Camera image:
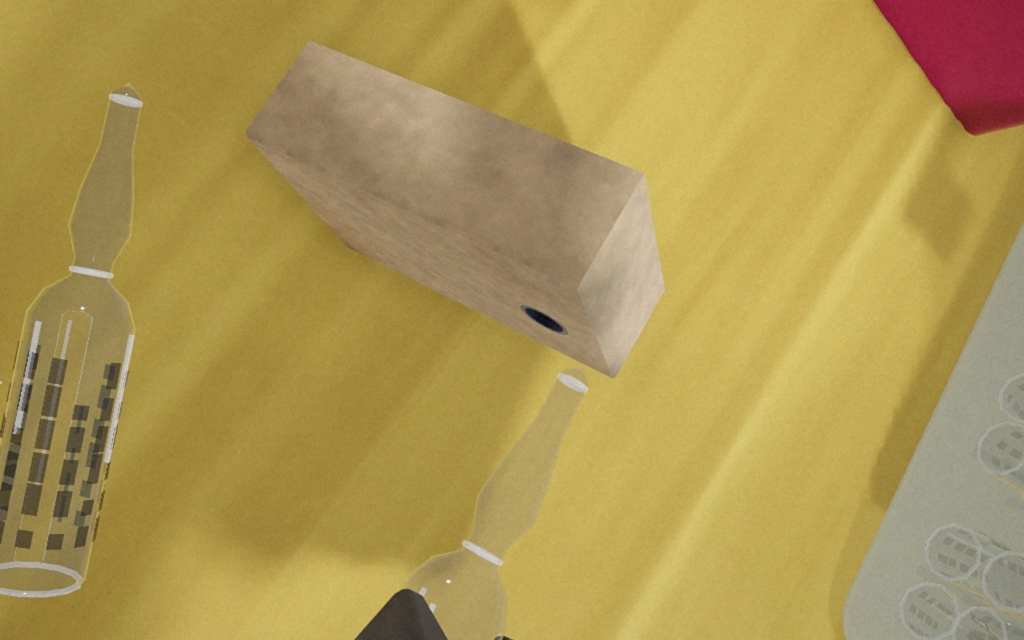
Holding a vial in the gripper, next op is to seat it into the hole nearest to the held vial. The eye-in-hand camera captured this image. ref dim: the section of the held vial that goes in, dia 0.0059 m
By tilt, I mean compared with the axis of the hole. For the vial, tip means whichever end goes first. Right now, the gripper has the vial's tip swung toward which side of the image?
Left

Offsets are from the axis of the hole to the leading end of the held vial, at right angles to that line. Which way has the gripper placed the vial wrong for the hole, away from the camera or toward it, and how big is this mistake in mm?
Toward the camera, 3.5 mm.

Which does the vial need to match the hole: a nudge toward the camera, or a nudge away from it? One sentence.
It needs a nudge away from the camera.

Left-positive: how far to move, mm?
8.8 mm

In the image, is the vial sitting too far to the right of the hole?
Yes

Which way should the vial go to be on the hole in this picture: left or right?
left
